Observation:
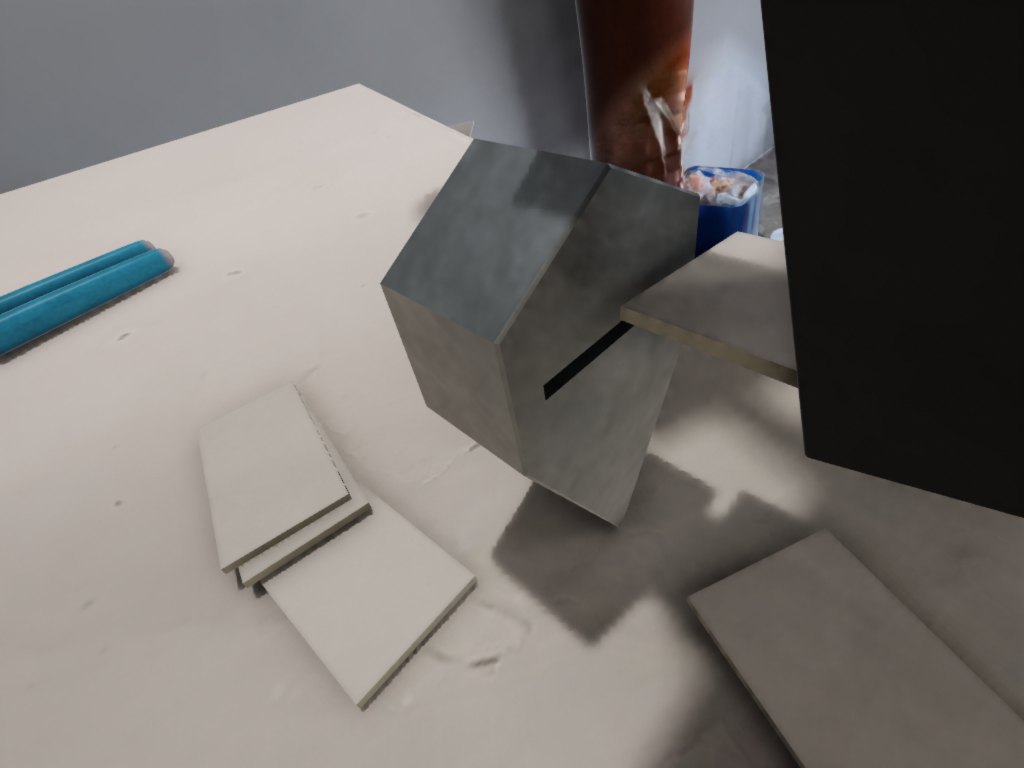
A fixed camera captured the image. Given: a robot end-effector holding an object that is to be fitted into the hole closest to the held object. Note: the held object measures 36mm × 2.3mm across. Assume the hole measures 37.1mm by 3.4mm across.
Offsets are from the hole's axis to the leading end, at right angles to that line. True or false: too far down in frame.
False
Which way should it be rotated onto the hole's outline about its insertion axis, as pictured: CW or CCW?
CCW
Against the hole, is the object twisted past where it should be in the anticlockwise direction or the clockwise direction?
clockwise
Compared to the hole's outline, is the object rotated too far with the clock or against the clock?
with
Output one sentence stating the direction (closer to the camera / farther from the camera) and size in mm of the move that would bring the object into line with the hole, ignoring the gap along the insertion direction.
Move it 4 mm closer to the camera.
